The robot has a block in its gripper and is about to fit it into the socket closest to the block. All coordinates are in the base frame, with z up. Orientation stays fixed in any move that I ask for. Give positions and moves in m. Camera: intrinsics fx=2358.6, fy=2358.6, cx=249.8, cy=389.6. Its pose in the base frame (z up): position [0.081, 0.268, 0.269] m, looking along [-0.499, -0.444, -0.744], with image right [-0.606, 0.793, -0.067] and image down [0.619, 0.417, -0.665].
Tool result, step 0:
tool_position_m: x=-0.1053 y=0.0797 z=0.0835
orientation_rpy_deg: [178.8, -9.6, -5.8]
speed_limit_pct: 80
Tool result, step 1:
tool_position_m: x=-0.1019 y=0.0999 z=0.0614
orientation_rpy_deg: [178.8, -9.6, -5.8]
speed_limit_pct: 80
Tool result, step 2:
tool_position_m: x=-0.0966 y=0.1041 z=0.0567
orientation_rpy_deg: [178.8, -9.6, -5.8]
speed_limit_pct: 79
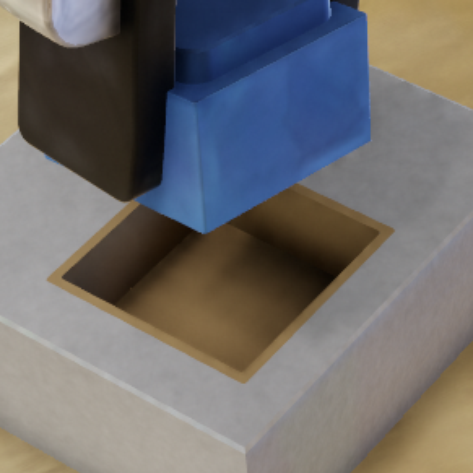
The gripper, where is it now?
x=-0.0966 y=0.1041 z=0.0567
